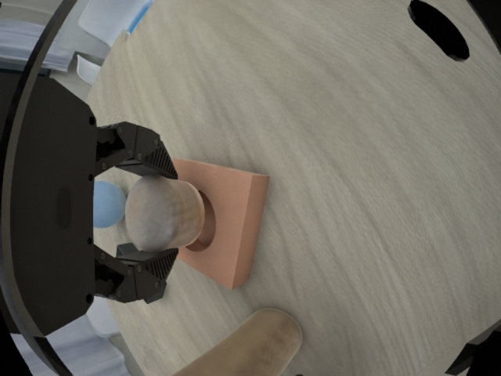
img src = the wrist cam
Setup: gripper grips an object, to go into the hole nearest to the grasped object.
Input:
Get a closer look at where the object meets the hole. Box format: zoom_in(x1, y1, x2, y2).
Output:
zoom_in(120, 140, 250, 270)
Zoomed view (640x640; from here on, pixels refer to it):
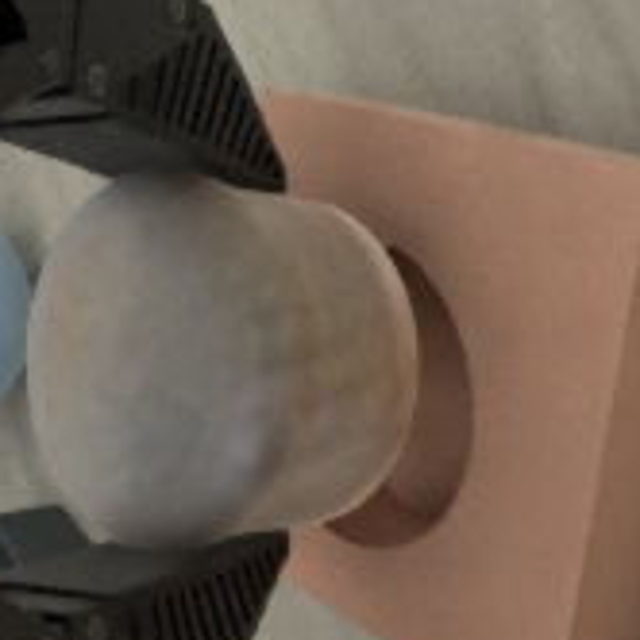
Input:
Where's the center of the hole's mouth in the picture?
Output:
(353, 392)
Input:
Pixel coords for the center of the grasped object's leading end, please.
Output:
(290, 362)
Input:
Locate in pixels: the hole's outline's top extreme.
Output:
(331, 234)
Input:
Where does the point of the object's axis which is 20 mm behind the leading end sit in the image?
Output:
(219, 361)
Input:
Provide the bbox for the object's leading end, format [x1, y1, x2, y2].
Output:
[184, 201, 420, 523]
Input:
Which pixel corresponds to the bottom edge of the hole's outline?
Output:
(380, 549)
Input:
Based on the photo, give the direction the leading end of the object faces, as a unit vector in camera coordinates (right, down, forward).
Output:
[0.40, 0.10, 0.91]
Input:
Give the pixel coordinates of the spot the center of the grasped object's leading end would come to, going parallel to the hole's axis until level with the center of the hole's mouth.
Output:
(351, 355)
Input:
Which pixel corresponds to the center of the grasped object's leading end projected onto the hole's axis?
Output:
(293, 402)
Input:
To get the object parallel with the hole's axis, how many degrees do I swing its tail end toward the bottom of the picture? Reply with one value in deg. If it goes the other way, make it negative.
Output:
+5
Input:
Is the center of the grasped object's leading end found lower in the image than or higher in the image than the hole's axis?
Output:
higher
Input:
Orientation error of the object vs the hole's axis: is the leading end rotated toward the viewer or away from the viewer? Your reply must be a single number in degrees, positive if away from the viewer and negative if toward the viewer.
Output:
+9
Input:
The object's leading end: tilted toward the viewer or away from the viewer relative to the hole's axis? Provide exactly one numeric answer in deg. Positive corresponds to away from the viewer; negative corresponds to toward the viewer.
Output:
+9
